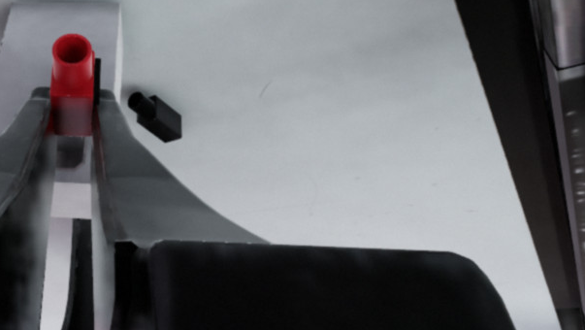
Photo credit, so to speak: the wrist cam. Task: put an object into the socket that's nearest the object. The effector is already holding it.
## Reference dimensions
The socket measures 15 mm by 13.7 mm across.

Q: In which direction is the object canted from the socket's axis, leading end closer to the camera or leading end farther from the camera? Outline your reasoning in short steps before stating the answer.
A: If it were straight, the object would be seen about 31° from end-on
It's seen about 26° from end-on
Its rear end leans 31 - 26 = 5° closer to the camera, so its leading end points farther from the camera
Answer: Farther
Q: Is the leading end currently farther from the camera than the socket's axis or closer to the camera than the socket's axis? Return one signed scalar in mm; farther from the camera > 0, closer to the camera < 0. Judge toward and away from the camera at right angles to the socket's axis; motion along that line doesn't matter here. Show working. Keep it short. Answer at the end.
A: Leading end at (77, 113), socket at (62, 145)
Gap along the axis ≈ 21.4 mm
Pushed straight in, it lands at (84, 148)
Its miss has a component of 8.4 px closer to the camera
Scale that way ≈ 2.88 px/mm
Offset = 8.4 / 2.88 = 2.9 mm
Answer: -2.9
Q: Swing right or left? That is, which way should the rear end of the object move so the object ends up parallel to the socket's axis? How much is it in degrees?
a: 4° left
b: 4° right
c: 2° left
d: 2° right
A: a
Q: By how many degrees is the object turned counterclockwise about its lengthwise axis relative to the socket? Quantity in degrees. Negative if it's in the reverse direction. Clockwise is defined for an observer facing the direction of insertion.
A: +3
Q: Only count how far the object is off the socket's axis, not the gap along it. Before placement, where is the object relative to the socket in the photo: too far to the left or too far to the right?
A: It's too far to the right.
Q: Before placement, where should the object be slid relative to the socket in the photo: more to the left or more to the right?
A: It should be slid more to the left.
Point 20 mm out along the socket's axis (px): (53, 113)
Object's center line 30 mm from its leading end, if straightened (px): (63, 50)
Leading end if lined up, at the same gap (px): (53, 110)
